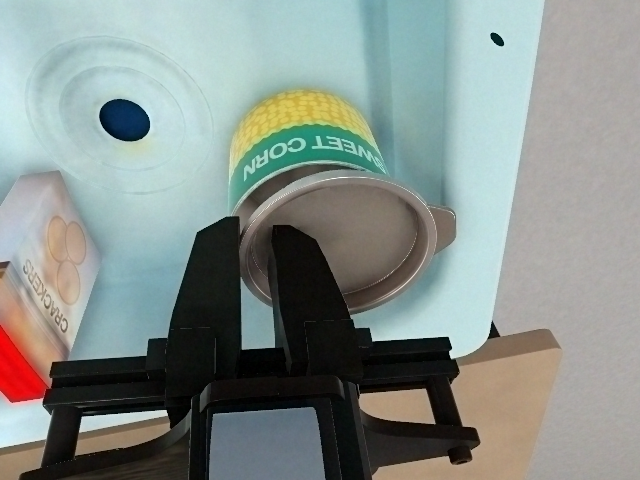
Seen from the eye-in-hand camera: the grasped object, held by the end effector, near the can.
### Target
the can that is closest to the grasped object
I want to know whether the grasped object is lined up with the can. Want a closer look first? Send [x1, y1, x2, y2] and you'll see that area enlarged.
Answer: [160, 0, 540, 380]
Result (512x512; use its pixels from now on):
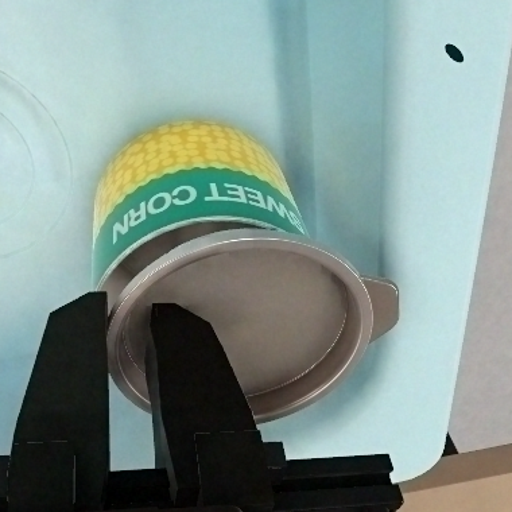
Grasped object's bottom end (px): (235, 320)
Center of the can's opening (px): (212, 322)
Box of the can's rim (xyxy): [95, 221, 326, 402]
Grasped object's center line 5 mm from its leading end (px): (238, 335)
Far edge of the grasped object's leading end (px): (248, 391)
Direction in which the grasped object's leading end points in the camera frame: [-0.13, -0.69, 0.71]
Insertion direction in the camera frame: [-0.12, -0.64, 0.76]
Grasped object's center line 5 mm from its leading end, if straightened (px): (238, 334)
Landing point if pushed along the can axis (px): (232, 307)

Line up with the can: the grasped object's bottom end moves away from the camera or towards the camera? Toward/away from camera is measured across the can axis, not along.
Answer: Away

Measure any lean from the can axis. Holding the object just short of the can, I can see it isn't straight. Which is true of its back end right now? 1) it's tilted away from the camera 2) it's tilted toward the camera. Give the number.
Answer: 1

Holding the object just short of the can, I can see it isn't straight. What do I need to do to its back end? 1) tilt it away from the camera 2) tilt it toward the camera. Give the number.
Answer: 2

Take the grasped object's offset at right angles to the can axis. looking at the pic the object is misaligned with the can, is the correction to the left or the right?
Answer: to the left

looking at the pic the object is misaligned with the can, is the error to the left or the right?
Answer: to the right
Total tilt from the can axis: 4.0 degrees
